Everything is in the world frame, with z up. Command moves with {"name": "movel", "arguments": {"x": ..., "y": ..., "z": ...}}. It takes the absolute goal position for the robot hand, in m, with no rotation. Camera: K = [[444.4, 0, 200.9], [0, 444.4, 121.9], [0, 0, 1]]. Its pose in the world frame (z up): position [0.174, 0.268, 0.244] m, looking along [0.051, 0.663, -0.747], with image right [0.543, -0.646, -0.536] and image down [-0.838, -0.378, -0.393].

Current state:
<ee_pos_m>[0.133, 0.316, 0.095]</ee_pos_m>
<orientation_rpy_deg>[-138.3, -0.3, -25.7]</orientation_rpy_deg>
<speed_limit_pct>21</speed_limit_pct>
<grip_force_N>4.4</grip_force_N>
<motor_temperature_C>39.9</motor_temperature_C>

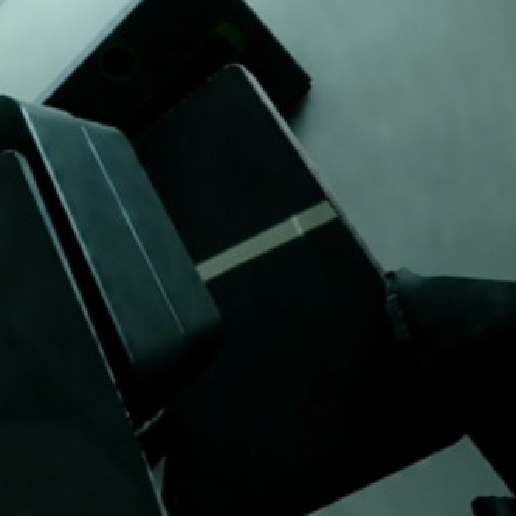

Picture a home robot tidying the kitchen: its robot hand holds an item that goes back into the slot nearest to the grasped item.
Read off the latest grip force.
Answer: 4.4 N

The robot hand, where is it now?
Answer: [0.133, 0.316, 0.095]

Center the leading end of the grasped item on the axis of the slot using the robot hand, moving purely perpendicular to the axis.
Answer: {"name": "movel", "arguments": {"x": 0.133, "y": 0.316, "z": 0.095}}
